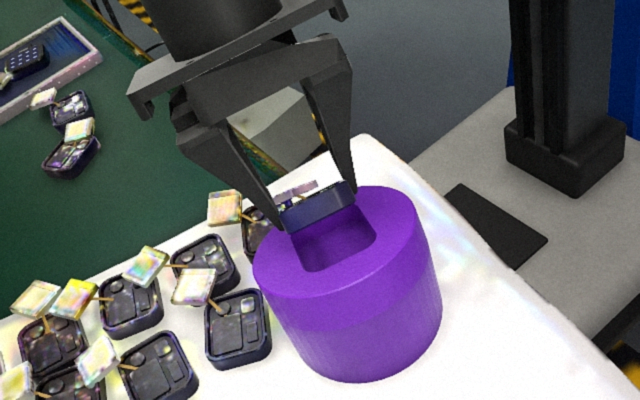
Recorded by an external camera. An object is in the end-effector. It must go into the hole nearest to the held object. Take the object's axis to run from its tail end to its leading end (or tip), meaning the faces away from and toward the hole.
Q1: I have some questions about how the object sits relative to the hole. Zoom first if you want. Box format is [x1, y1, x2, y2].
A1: [270, 130, 430, 290]
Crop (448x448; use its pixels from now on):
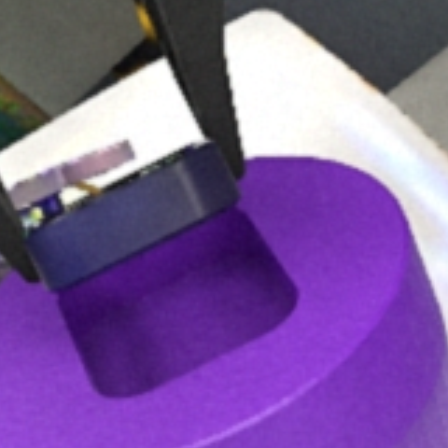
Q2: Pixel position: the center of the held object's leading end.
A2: (145, 242)
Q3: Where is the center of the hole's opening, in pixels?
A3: (172, 296)
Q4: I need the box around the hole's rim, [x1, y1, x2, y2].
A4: [48, 194, 312, 414]
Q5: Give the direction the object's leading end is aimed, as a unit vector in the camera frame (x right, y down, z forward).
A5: [0.44, 0.89, 0.04]
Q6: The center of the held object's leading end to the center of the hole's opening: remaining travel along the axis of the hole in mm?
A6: 13.5 mm
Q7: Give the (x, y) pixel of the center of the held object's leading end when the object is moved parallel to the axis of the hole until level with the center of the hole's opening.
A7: (170, 297)
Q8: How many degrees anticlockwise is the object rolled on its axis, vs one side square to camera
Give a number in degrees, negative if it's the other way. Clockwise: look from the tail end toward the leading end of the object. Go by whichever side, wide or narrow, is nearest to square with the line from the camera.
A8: 0
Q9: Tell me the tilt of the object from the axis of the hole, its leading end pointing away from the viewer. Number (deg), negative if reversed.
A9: -26
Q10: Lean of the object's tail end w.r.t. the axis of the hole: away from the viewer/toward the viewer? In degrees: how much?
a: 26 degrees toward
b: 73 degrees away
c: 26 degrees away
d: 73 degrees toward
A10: c
